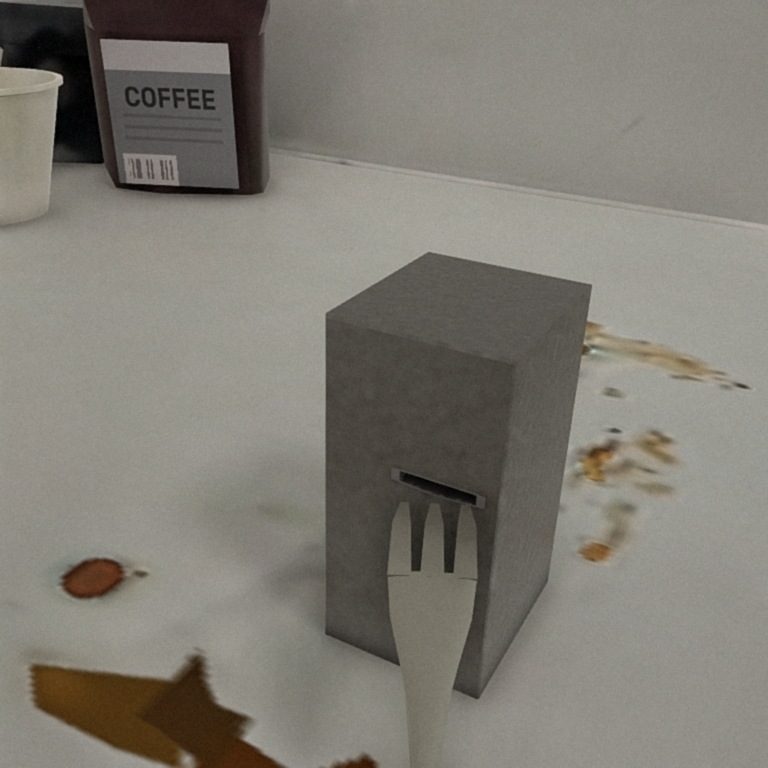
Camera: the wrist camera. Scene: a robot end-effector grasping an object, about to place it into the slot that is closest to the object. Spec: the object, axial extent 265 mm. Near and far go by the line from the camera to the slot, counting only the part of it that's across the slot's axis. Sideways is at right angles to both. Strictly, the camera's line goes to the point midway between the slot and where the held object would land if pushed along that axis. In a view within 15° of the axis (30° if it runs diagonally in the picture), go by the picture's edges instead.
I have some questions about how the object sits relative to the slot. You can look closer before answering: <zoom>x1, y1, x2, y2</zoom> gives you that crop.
<zoom>250, 368, 650, 768</zoom>
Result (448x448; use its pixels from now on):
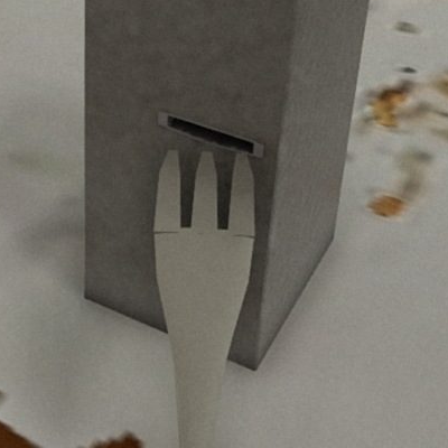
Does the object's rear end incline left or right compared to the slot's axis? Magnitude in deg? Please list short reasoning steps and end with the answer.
Leading end at (207, 154)
30 mm back along its center line: (201, 308)
If it were straight, that would be at (116, 257)
The difference has a component of 97.9 px right
At about 7.07 px/mm, that's 97.9 / 7.07 = 13.8 mm
Its rear end leans asin(13.8 / 30) = 27° that way, so its leading end points left
Answer: right, 27 deg
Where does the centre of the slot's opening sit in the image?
(209, 135)
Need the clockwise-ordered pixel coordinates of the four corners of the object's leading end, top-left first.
(166, 149), (248, 153), (247, 159), (166, 155)
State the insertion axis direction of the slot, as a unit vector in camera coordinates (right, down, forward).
[0.48, -0.38, 0.79]
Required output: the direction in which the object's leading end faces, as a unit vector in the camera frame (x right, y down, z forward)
[0.07, -0.63, 0.77]
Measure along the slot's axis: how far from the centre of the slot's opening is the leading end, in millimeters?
4.9 mm
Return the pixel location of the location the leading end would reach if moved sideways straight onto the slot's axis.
(196, 149)
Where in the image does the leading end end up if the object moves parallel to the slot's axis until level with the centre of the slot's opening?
(219, 140)
